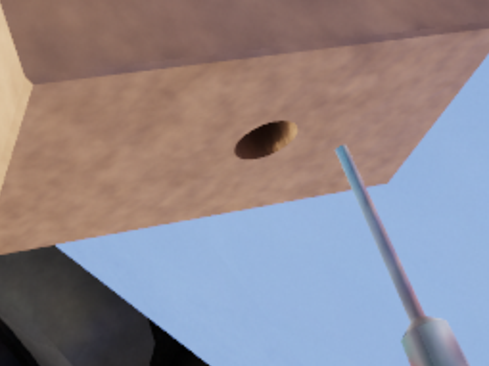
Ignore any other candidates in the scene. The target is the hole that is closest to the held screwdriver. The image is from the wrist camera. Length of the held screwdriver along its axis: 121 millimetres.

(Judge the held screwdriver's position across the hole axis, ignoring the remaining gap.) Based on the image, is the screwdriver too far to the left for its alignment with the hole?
No
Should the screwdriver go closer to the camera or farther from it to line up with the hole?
Farther
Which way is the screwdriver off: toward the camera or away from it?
Toward the camera, 4 mm.
